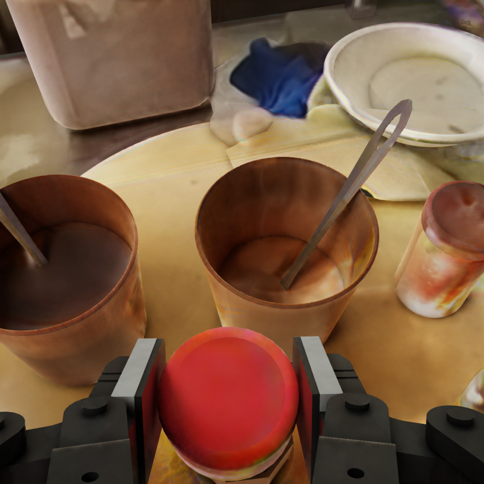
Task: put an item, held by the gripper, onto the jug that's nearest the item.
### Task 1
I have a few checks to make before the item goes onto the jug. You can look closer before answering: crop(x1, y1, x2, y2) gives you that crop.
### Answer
crop(130, 274, 340, 484)
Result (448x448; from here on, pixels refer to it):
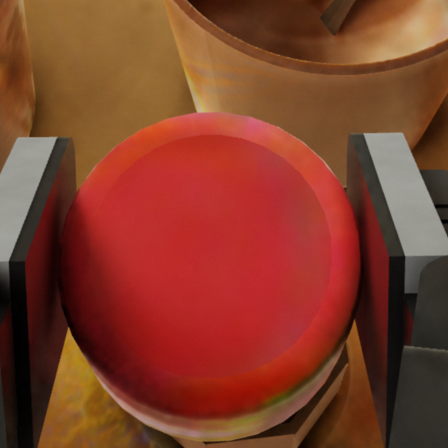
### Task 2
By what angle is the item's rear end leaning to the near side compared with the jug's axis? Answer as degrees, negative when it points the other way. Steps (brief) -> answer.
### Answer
Leading end at (213, 294)
20 mm back along its center line: (211, 254)
If it were straight, that would be at (210, 242)
The difference has a component of 12.1 px to the near side
At about 8.43 px/mm, that's 12.1 / 8.43 = 1.4 mm
Its rear end leans asin(1.4 / 20) = 4° that way, so its leading end points to the far side
=> 4
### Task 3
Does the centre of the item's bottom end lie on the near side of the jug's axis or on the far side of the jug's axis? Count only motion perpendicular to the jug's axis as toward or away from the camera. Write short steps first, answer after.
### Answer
Leading end at (213, 294), jug at (239, 328)
Gap along the axis ≈ 7.7 mm
Pushed straight on, it lands at (214, 311)
Its miss has a component of 17.4 px to the far side
Scale that way ≈ 7.49 px/mm
Offset = 17.4 / 7.49 = 2.3 mm
=> Far side
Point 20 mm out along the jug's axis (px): (239, 281)
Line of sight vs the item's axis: 13 degrees
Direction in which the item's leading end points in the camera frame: [-0.01, 0.50, 0.87]
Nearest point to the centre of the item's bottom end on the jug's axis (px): (239, 311)
